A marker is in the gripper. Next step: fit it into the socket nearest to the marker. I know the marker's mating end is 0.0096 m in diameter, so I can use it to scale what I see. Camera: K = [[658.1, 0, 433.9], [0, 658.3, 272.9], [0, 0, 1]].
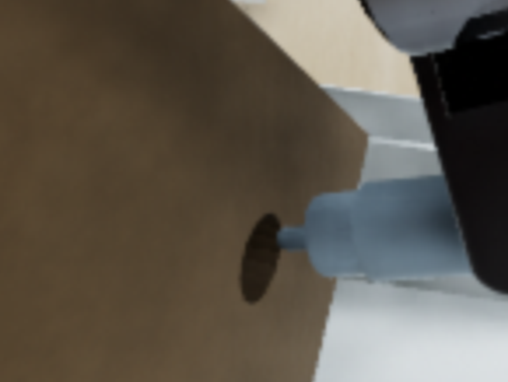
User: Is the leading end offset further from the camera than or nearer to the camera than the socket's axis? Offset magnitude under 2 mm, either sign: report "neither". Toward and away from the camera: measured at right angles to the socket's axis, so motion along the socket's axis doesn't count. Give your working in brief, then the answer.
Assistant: Leading end at (278, 240), socket at (261, 258)
Gap along the axis ≈ 1.1 mm
Pushed straight in, it lands at (269, 237)
Its miss has a component of 2.2 px further from the camera
Scale that way ≈ 3.19 px/mm
Offset = 2.2 / 3.19 = 0.7 mm
=> neither

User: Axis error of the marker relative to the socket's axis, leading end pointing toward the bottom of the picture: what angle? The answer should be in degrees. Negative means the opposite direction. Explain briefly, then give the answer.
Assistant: Leading end at (278, 240)
20 mm back along its center line: (434, 227)
If it were straight, that would be at (440, 278)
The difference has a component of 45.7 px toward the top of the picture
At about 8.93 px/mm, that's 45.7 / 8.93 = 5.1 mm
Its rear end leans asin(5.1 / 20) = 15° that way, so its leading end points toward the bottom of the picture
=> 15

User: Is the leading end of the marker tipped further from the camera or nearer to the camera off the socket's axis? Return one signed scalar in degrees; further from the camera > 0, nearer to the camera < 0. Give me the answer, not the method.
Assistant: 15

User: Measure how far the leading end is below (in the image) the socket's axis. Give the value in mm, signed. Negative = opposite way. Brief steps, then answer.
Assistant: Leading end at (278, 240), socket at (261, 258)
Gap along the axis ≈ 1.1 mm
Pushed straight in, it lands at (269, 237)
Its miss has a component of 21.9 px toward the top of the picture
Scale that way ≈ 8.42 px/mm
Offset = 21.9 / 8.42 = 2.6 mm
=> -2.6
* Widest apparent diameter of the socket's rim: 93 px
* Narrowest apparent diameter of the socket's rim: 36 px
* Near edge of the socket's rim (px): (243, 255)
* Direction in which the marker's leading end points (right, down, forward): [-0.93, 0.05, 0.36]
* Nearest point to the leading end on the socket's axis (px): (271, 260)
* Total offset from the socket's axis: 2.7 mm
